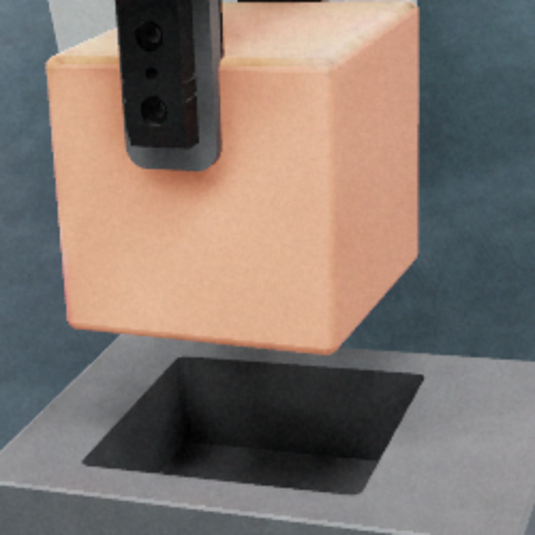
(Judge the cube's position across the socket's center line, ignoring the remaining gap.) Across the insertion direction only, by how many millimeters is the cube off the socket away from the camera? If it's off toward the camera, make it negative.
+8 mm
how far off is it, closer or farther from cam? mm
farther, 8 mm
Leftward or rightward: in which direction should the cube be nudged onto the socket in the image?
Rightward
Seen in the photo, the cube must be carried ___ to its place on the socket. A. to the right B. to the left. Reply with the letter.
A
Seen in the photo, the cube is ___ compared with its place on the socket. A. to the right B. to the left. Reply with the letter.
B
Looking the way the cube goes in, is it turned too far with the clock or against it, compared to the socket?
With it
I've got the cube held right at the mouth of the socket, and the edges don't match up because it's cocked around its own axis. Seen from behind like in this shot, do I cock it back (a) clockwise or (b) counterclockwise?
b
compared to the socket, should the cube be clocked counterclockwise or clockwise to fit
counterclockwise
